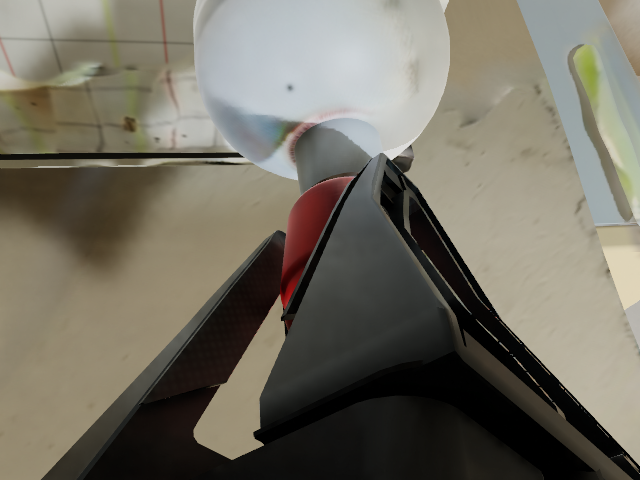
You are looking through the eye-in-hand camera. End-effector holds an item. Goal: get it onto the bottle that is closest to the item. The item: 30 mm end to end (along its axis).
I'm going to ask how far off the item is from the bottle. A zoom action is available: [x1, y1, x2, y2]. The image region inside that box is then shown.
[260, 90, 510, 340]
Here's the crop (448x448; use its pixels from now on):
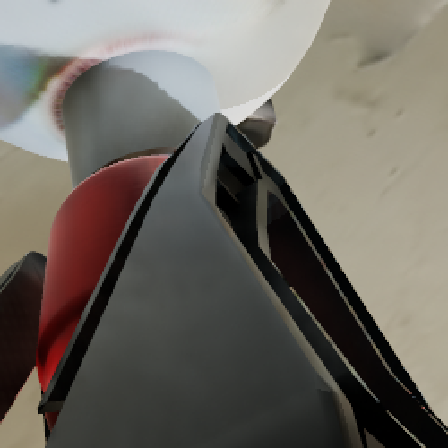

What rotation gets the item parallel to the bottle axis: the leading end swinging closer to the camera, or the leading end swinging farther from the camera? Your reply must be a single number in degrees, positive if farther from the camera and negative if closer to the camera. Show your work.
If it were straight, the item would be seen about 60° from end-on
It's seen about 40° from end-on
Its rear end leans 60 - 40 = 20° closer to the camera, so its leading end points farther from the camera
=> -20

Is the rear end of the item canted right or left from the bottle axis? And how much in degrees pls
Left, 6 degrees

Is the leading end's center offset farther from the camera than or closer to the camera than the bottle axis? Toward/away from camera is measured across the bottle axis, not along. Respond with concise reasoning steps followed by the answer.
Leading end at [162, 240], bottle at [156, 196]
Gap along the axis ≈ 11.2 mm
Pushed straight on, it lands at [148, 167]
Its miss has a component of 29.8 px closer to the camera
Scale that way ≈ 4.12 px/mm
Offset = 29.8 / 4.12 = 7.2 mm
=> Closer
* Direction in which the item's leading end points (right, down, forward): [0.03, -0.67, 0.74]
